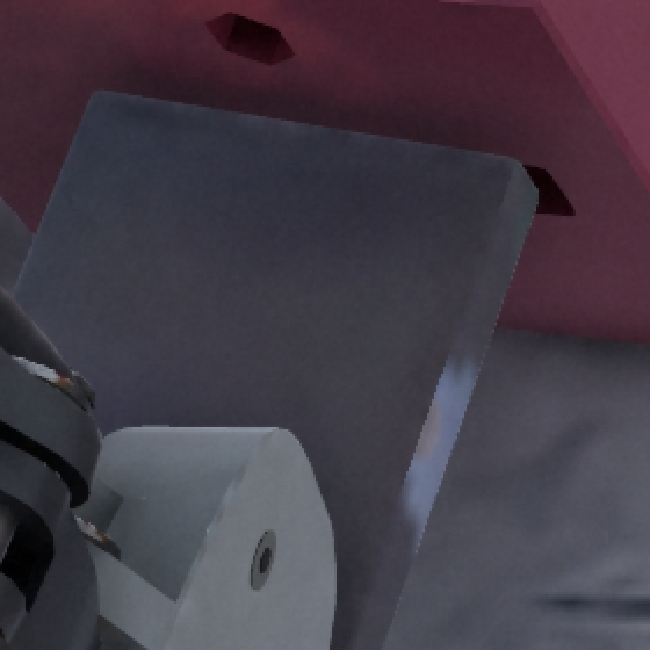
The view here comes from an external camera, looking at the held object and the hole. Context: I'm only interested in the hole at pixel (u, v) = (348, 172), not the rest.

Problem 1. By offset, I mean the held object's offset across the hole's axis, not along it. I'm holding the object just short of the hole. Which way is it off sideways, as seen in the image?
Left.

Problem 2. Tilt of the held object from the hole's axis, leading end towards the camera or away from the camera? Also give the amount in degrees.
1 deg towards

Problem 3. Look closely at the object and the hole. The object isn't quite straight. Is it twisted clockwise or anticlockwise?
clockwise

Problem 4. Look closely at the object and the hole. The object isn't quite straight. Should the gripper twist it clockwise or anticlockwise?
anticlockwise

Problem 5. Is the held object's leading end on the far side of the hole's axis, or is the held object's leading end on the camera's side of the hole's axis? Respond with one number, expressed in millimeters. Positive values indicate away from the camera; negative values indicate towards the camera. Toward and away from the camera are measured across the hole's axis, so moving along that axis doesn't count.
-12

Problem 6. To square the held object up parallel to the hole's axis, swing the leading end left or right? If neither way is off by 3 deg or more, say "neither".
neither
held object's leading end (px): [316, 133]
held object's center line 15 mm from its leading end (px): [260, 283]
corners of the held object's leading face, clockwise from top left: [92, 82], [523, 143], [546, 185], [121, 124]
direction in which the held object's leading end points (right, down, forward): [0.29, -0.88, 0.37]

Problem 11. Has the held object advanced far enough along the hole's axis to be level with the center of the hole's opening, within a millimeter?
no
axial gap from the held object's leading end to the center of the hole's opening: 3 mm
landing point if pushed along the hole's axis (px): [328, 103]
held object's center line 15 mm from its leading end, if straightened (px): [260, 282]
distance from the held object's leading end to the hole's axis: 12 mm
